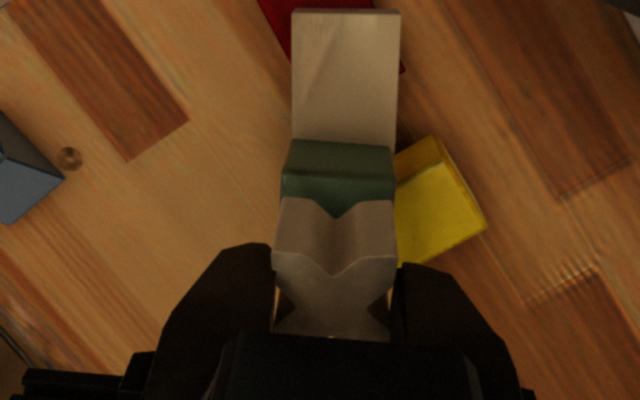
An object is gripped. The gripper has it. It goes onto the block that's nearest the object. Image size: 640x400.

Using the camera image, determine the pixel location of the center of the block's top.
(334, 228)
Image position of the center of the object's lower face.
(335, 246)
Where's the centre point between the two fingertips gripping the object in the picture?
(333, 293)
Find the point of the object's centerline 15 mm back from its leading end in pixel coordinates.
(333, 282)
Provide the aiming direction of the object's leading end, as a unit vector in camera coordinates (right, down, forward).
[0.04, -0.44, 0.90]
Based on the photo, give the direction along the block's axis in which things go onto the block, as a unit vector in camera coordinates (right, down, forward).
[0.03, -0.35, 0.94]
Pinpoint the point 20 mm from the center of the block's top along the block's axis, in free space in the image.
(333, 262)
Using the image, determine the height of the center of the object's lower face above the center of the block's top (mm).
18.7
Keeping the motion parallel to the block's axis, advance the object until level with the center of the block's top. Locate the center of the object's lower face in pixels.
(335, 215)
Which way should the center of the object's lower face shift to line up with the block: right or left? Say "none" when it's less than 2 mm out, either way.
none
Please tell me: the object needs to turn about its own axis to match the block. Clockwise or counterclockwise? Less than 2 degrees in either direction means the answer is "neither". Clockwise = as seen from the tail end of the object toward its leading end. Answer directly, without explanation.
clockwise
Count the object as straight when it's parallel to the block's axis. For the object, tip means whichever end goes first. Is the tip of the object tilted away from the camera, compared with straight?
No
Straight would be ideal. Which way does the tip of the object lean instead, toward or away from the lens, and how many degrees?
Toward the lens, 6°
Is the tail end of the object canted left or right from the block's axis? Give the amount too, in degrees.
1 degree left
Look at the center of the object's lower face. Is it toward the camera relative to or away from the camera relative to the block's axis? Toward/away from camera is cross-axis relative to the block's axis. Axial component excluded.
toward
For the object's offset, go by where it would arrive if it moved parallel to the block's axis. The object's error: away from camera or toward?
Toward the camera.
